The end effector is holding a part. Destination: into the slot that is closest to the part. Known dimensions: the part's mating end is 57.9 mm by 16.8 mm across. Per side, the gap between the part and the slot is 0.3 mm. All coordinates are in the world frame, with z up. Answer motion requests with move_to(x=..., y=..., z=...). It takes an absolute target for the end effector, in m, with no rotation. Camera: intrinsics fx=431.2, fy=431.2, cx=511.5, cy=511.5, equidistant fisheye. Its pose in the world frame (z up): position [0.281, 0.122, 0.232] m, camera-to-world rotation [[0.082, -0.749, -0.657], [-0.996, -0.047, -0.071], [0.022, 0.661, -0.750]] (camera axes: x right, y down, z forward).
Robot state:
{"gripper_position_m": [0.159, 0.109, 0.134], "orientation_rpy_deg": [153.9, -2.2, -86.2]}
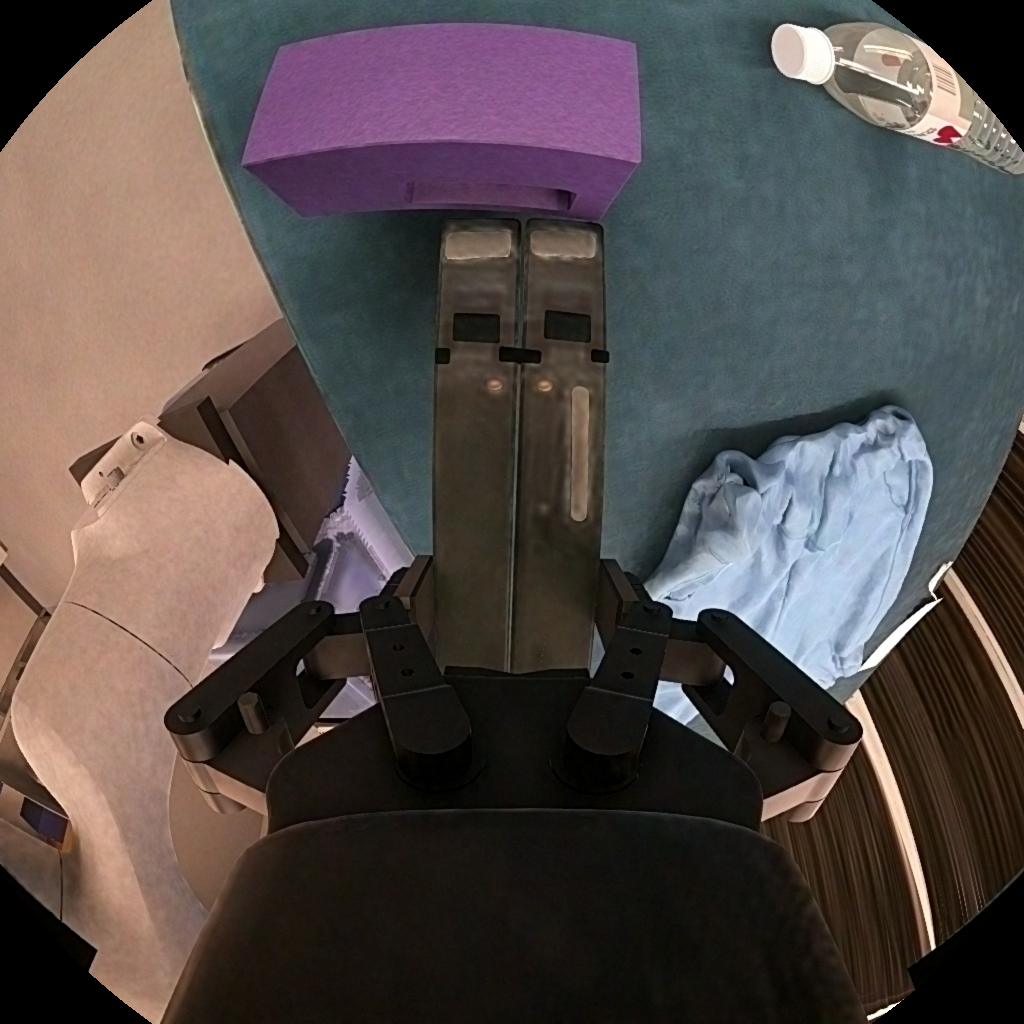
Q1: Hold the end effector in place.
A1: move_to(x=0.159, y=0.109, z=0.134)
